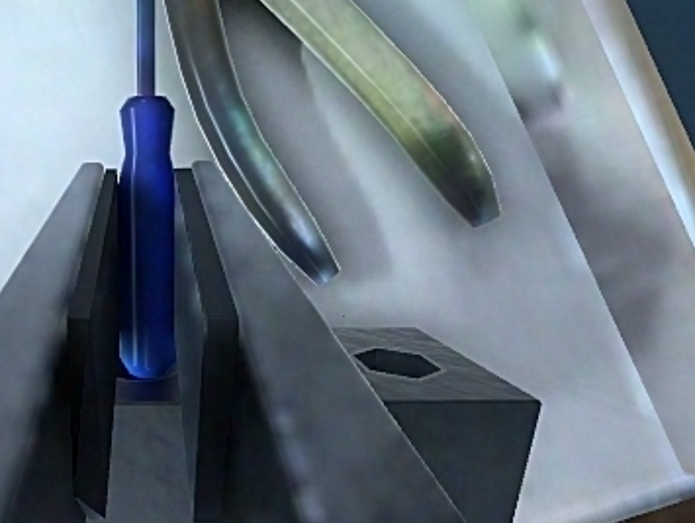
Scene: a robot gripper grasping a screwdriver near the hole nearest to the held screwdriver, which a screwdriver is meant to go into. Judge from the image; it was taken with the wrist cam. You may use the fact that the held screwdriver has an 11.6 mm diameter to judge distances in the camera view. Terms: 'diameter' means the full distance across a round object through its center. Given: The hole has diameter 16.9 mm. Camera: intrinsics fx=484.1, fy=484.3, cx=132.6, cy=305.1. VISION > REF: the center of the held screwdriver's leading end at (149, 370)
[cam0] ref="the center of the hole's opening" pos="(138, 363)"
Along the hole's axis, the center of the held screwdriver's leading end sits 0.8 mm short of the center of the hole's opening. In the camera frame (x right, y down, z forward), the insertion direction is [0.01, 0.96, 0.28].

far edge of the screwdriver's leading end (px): (148, 360)
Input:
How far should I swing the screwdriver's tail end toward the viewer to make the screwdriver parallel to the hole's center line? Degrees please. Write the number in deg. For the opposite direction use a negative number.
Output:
-1
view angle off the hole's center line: 67°
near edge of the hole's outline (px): (138, 380)
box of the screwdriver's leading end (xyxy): [124, 360, 173, 380]
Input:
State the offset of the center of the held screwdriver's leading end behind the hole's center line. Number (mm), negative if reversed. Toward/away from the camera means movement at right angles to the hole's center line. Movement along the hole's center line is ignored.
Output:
-5
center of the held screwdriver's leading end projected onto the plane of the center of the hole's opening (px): (149, 373)
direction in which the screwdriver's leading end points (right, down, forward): [0.01, 0.96, 0.29]
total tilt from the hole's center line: 1°
